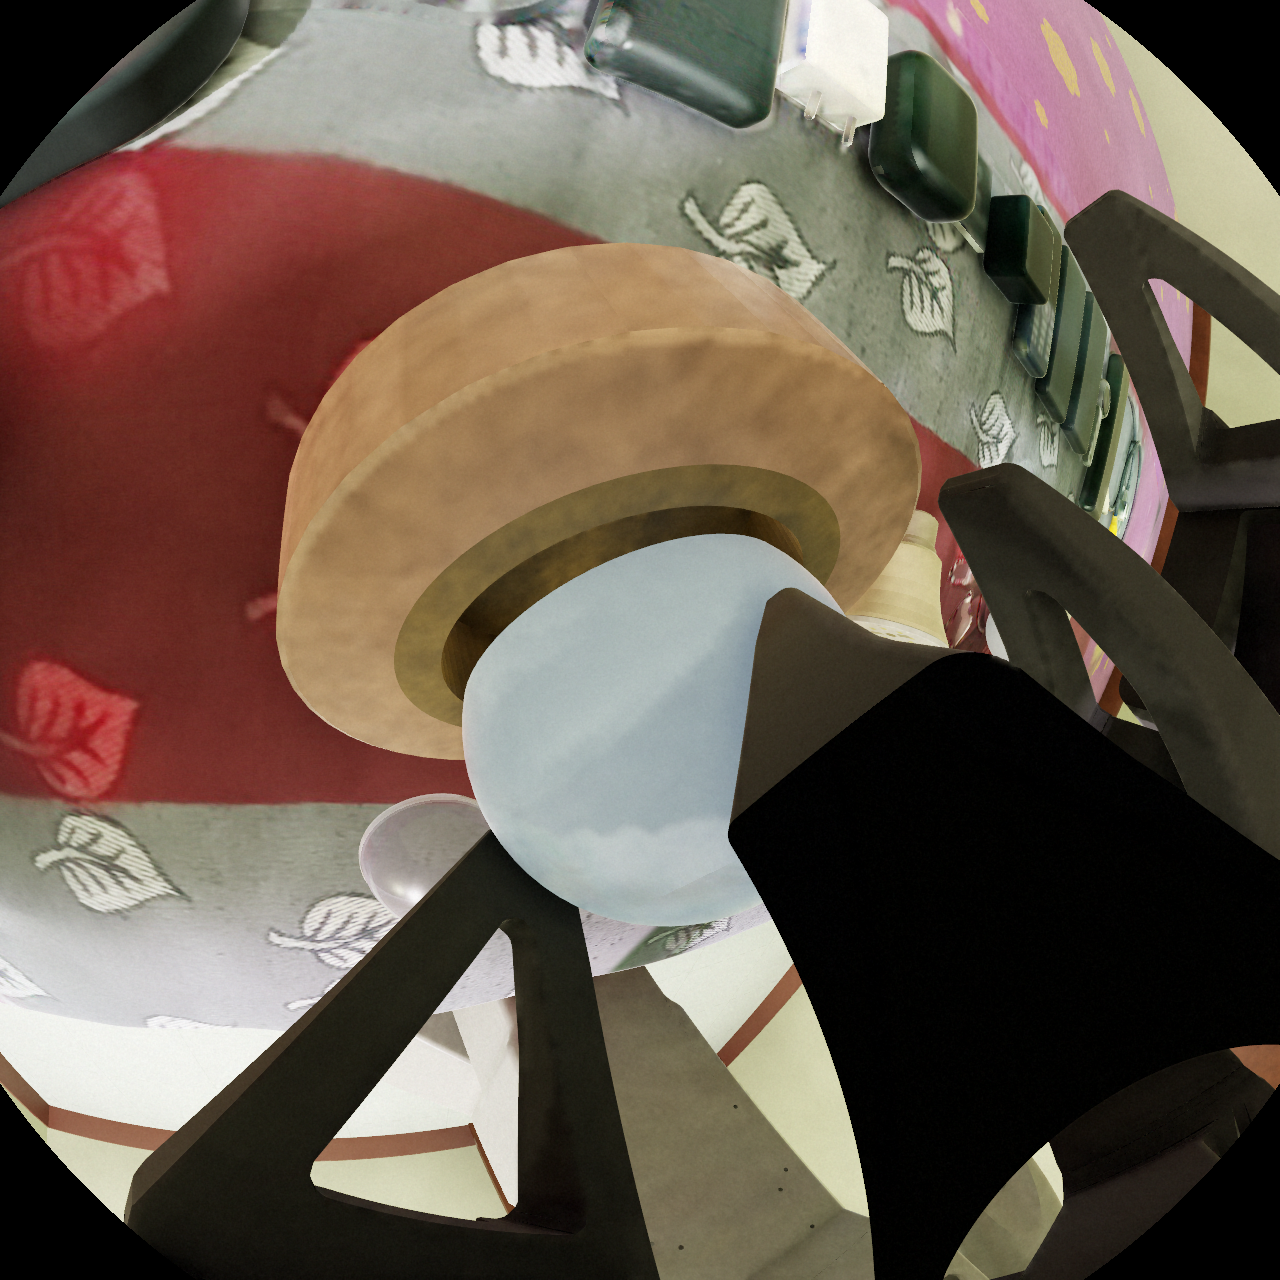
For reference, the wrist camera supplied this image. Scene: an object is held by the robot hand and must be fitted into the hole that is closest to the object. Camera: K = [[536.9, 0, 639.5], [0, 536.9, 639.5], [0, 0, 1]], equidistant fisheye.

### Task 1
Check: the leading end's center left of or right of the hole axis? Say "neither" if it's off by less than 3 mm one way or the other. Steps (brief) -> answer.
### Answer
Leading end at (637, 658), hole at (631, 636)
Gap along the axis ≈ 4.2 mm
Pushed straight in, it lands at (628, 636)
Its miss has a component of 2.6 px left
Scale that way ≈ 6.09 px/mm
Offset = 2.6 / 6.09 = 0.4 mm
So: neither
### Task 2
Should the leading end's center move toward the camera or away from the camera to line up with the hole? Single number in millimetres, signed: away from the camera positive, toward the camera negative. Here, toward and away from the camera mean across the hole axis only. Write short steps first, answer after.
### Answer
Leading end at (637, 658), hole at (631, 636)
Gap along the axis ≈ 4.2 mm
Pushed straight in, it lands at (628, 636)
Its miss has a component of 1.0 px toward the camera
Scale that way ≈ 2.68 px/mm
Offset = 1.0 / 2.68 = 0.4 mm
So: 0.4
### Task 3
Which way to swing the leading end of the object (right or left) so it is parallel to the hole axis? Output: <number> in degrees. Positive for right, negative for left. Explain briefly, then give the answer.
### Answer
Leading end at (637, 658)
30 mm back along its center line: (722, 828)
If it were straight, that would be at (704, 836)
The difference has a component of 19.6 px right
At about 6.99 px/mm, that's 19.6 / 6.99 = 2.8 mm
Its rear end leans asin(2.8 / 30) = 5° that way, so its leading end points left
So: 5
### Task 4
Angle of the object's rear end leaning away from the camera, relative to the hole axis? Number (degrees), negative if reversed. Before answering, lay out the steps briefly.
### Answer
If it were straight, the object would be seen about 66° from end-on
It's seen about 65° from end-on
Its rear end leans 66 - 65 = 1° toward the camera, so its leading end points away from the camera
So: -1
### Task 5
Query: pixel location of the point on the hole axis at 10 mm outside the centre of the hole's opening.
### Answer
(651, 689)
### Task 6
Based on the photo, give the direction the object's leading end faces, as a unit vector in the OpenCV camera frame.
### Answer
[-0.41, -0.80, 0.45]
